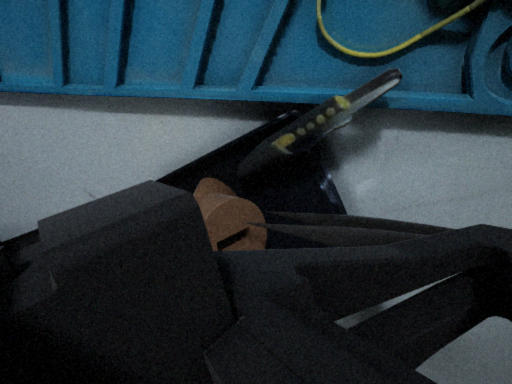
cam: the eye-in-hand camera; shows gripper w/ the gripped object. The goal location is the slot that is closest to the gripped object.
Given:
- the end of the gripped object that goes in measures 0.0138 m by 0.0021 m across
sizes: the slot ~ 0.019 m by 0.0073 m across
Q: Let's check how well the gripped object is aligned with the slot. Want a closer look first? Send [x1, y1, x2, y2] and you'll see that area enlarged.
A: [220, 120, 390, 290]
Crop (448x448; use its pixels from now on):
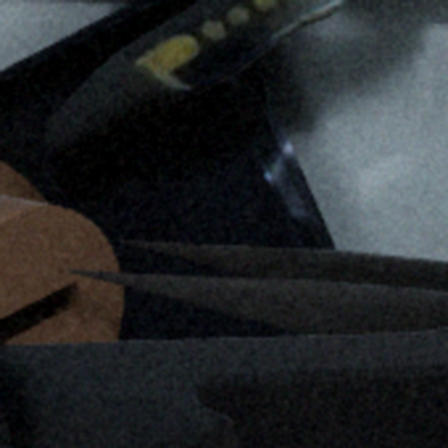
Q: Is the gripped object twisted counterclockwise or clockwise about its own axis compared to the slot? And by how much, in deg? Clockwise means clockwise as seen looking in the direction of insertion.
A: 0 deg
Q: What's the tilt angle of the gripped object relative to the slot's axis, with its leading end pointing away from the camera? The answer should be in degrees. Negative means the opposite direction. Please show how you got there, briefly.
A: If it were straight, the gripped object would be seen about 42° from end-on
It's seen about 48° from end-on
Its rear end leans 48 - 42 = 6° farther from the camera, so its leading end points closer to the camera
So: -6
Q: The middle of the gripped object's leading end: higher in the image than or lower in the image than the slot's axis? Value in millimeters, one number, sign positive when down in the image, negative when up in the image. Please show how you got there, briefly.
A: Leading end at x=94, y=255, slot at x=39, y=320
Gap along the axis ≈ 5.9 mm
Pushed straight in, it lands at x=73, y=249
Its miss has a component of 77.9 px up in the image
Scale that way ≈ 5.72 px/mm
Offset = 77.9 / 5.72 = 13.6 mm
So: -13.6
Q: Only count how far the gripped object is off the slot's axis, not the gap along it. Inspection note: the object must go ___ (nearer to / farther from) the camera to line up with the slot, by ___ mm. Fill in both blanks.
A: Nearer to, 2.2 mm
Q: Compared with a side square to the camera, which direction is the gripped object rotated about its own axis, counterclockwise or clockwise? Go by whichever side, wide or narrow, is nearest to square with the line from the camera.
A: counterclockwise
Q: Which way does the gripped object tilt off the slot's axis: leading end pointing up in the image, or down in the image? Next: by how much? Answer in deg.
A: down, 5 deg
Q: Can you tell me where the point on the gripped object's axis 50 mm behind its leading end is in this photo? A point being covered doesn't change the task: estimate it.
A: x=380, y=299
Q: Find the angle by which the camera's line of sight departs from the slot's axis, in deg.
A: 39 deg
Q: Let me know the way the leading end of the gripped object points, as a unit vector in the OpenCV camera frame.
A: [-0.74, -0.06, 0.67]
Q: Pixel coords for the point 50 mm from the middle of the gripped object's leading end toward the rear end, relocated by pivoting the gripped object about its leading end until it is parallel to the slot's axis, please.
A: x=354, y=326
